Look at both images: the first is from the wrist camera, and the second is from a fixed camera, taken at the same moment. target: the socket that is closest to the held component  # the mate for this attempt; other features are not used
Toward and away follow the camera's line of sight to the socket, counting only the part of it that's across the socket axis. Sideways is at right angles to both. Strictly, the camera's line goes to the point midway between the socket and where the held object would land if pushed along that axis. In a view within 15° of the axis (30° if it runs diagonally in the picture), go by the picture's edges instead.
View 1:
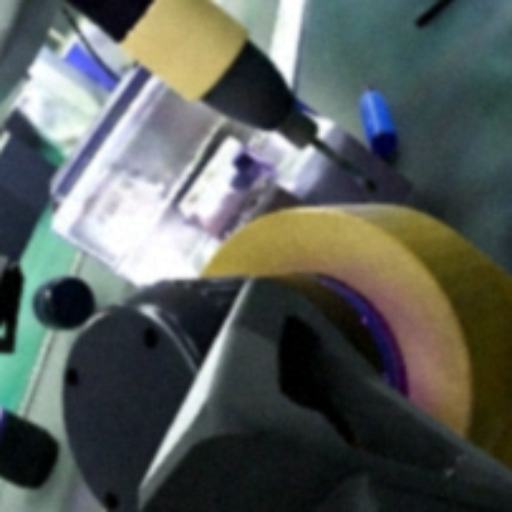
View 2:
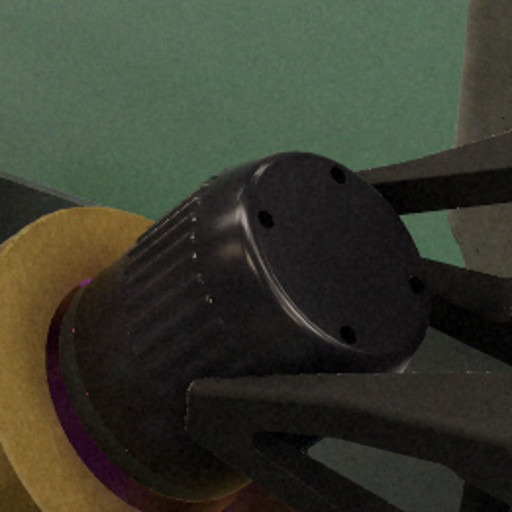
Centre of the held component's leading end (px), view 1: x=307, y=378
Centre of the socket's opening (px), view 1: x=309, y=380
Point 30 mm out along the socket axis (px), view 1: x=242, y=405
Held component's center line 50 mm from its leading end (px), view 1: x=177, y=412
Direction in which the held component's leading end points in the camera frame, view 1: [0.58, 0.05, 0.81]
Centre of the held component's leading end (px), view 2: x=161, y=386
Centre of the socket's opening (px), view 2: x=153, y=394
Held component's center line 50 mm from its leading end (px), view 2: x=300, y=284
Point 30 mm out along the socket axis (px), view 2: x=239, y=341
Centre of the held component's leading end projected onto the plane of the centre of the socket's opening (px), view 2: x=154, y=390
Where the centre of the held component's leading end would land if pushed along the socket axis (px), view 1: x=312, y=376

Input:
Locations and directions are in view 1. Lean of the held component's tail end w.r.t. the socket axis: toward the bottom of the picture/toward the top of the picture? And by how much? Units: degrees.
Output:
Up, 3 degrees

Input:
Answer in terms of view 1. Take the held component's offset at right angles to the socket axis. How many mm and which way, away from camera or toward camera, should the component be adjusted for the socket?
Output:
1.2 mm away from the camera.

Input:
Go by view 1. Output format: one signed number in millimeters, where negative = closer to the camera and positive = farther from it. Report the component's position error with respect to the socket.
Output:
-1.2

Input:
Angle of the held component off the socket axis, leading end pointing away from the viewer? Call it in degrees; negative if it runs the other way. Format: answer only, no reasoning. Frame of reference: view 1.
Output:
-1

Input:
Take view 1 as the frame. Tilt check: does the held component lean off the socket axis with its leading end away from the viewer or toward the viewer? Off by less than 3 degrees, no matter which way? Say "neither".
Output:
neither

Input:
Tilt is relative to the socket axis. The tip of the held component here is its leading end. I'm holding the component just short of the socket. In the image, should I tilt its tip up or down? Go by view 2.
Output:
Up

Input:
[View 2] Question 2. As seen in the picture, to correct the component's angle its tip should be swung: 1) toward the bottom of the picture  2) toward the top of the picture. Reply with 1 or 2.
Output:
2
